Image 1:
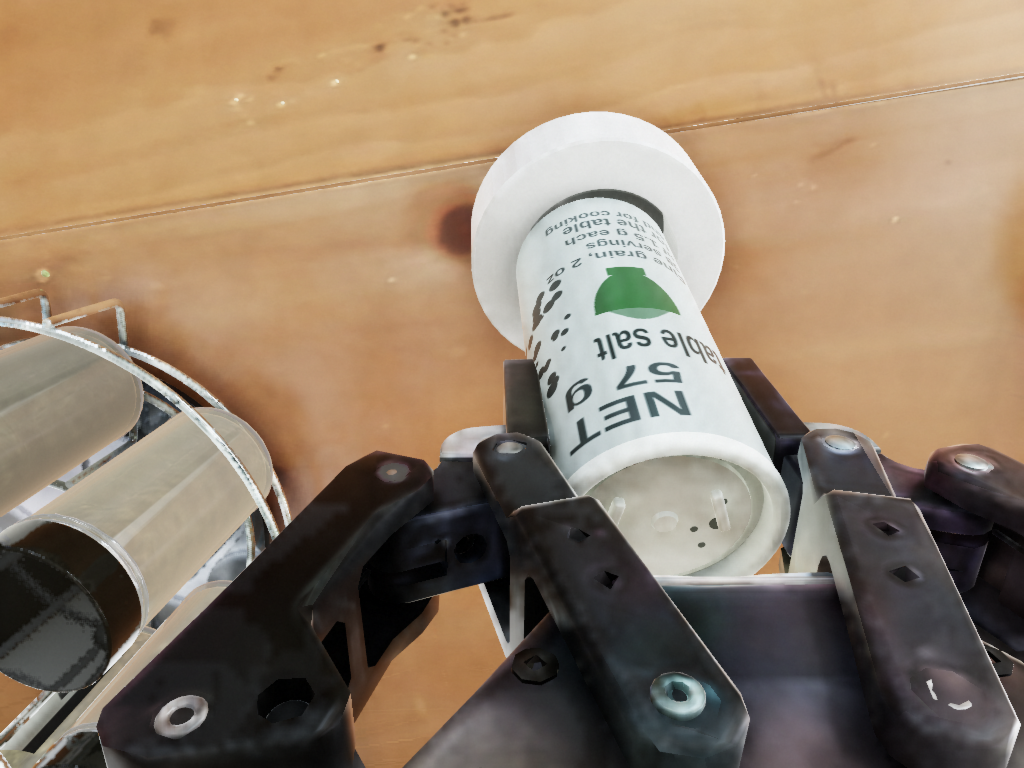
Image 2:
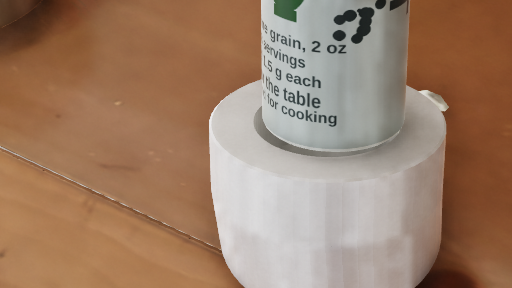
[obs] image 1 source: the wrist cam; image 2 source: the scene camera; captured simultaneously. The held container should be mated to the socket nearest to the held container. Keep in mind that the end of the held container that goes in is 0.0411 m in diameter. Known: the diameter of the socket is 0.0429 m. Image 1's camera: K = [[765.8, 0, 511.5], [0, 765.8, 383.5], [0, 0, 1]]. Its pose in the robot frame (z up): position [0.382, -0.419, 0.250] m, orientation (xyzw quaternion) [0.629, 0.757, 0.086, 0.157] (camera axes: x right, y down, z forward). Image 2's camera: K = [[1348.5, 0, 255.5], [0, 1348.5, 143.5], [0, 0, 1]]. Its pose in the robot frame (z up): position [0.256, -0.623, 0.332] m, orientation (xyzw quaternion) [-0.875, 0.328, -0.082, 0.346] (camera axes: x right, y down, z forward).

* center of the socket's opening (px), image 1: (598, 264)
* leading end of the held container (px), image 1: (591, 267)
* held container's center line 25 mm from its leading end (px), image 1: (605, 316)
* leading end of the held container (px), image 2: (333, 119)
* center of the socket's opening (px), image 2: (327, 120)
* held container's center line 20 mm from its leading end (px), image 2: (334, 56)
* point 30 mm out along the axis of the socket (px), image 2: (328, 25)
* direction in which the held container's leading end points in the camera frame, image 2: [0.01, 0.88, 0.48]
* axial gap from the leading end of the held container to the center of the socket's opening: 1 mm
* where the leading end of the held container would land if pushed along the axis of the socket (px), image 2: (333, 122)
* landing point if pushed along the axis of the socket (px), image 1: (591, 265)
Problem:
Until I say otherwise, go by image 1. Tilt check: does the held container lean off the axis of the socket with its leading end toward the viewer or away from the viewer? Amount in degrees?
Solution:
0°
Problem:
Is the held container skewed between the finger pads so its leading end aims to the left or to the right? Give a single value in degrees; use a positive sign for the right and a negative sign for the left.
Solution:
-1
